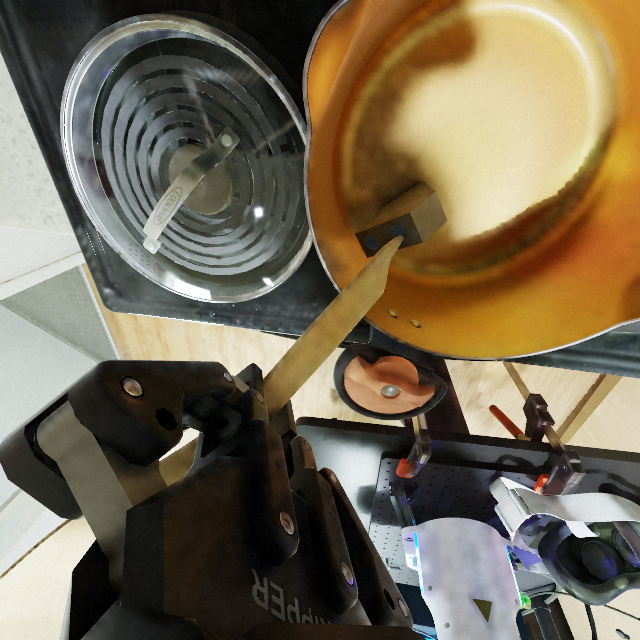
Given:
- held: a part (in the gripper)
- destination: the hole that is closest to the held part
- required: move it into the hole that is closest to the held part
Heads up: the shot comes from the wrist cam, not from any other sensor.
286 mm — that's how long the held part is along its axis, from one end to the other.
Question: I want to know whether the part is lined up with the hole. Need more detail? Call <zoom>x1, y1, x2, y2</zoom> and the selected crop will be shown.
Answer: <zoom>350, 190, 450, 290</zoom>
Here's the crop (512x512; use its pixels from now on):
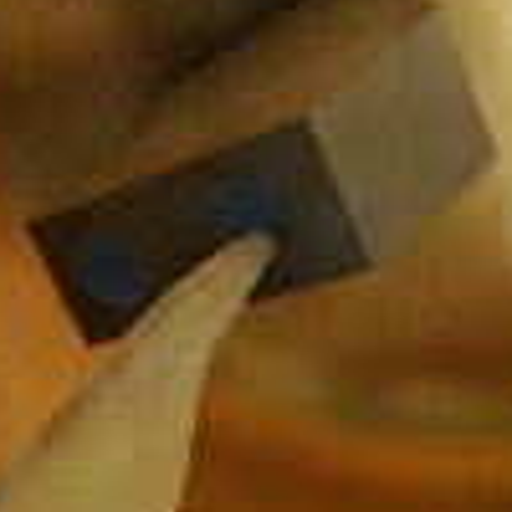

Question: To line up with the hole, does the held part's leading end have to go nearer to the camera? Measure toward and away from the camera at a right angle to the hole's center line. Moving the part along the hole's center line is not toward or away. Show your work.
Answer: Leading end at (260, 241), hole at (250, 225)
Gap along the axis ≈ 5.1 mm
Pushed straight in, it lands at (280, 224)
Its miss has a component of 24.0 px nearer to the camera
Scale that way ≈ 5.64 px/mm
Offset = 24.0 / 5.64 = 4.3 mm
Answer: No

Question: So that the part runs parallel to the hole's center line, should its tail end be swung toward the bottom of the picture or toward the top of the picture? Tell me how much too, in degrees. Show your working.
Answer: Leading end at (260, 241)
50 mm back along its center line: (55, 464)
If it were straight, that would be at (39, 427)
The difference has a component of 38.7 px toward the bottom of the picture
At about 7.93 px/mm, that's 38.7 / 7.93 = 4.9 mm
Its tail end leans asin(4.9 / 50) = 6° that way, so its leading end points toward the top of the picture
Answer: Up, 6 degrees

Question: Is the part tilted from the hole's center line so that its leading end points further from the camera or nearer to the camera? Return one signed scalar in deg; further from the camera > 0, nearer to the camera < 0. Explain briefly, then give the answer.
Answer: Leading end at (260, 241)
50 mm back along its center line: (55, 464)
If it were straight, that would be at (39, 427)
The difference has a component of 13.8 px further from the camera
At about 4.92 px/mm, that's 13.8 / 4.92 = 2.8 mm
Its tail end leans asin(2.8 / 50) = 3° that way, so its leading end points nearer to the camera
Answer: -3
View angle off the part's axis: 46 degrees
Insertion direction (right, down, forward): [0.67, -0.59, 0.44]
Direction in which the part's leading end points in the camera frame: [0.63, -0.68, 0.38]
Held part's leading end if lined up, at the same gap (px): (230, 241)
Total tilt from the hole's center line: 6 degrees
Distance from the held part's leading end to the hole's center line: 5.0 mm
